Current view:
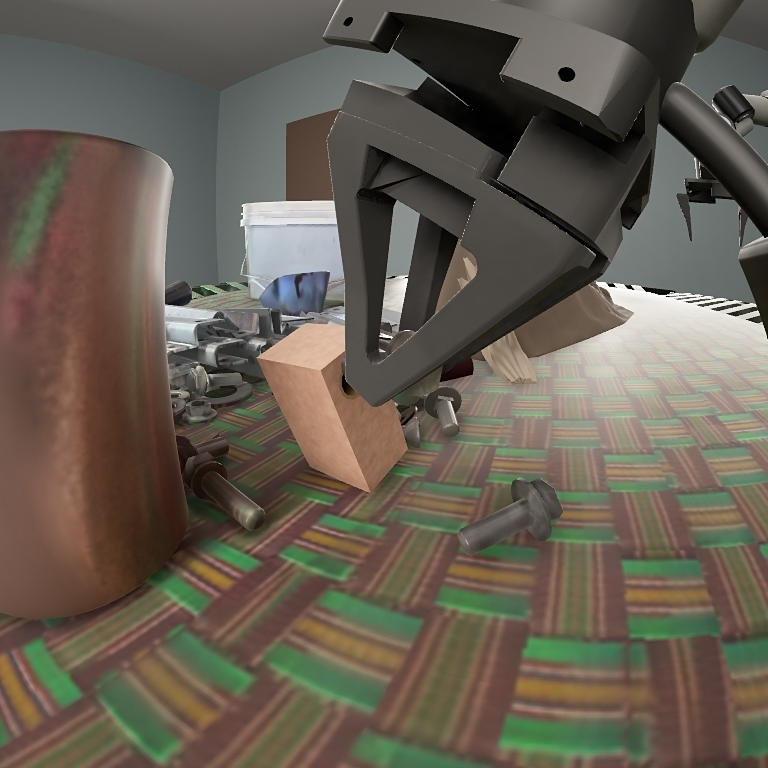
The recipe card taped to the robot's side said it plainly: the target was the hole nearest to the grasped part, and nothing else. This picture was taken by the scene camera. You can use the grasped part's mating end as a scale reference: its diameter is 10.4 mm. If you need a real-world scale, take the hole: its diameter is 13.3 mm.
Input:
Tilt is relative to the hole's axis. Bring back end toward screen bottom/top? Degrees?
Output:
Toward screen bottom, 5°
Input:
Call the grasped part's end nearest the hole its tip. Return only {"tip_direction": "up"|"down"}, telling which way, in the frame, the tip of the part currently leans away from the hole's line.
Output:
{"tip_direction": "down"}
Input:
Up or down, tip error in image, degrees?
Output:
Down 5°
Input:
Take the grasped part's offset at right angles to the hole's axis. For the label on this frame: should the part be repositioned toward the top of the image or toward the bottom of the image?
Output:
Bottom
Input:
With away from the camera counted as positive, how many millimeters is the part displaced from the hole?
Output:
-6 mm
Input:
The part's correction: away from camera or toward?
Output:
Away from the camera.
